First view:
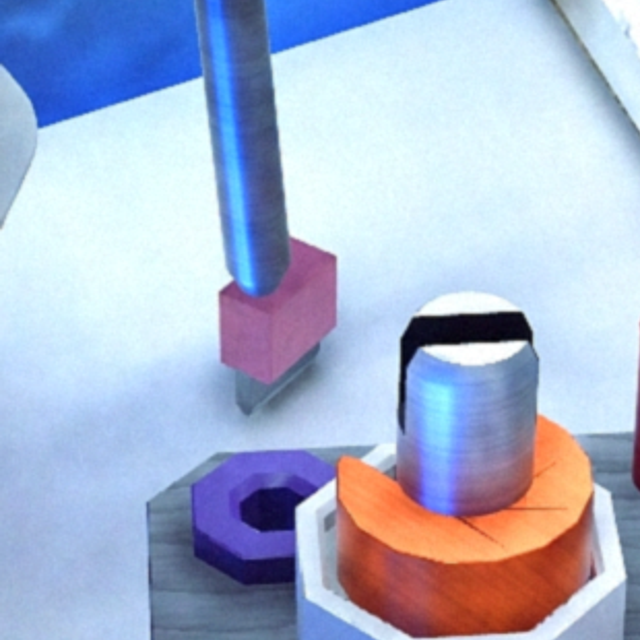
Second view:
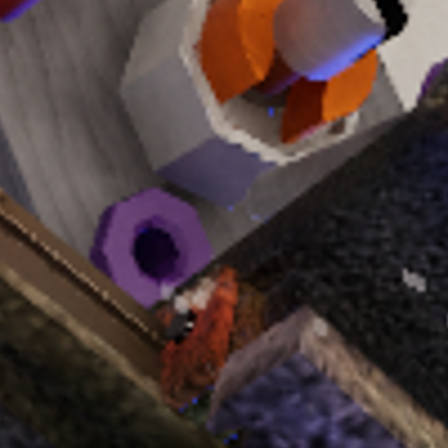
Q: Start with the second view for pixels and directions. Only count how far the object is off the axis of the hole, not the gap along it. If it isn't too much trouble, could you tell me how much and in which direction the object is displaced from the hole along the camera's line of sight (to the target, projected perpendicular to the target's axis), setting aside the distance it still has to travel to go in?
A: 2.5 mm toward the camera
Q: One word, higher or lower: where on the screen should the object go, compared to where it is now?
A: higher
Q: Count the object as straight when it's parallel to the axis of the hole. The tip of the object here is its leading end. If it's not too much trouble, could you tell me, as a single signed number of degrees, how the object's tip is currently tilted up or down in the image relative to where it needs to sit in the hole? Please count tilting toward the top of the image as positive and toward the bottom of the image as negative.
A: +4°
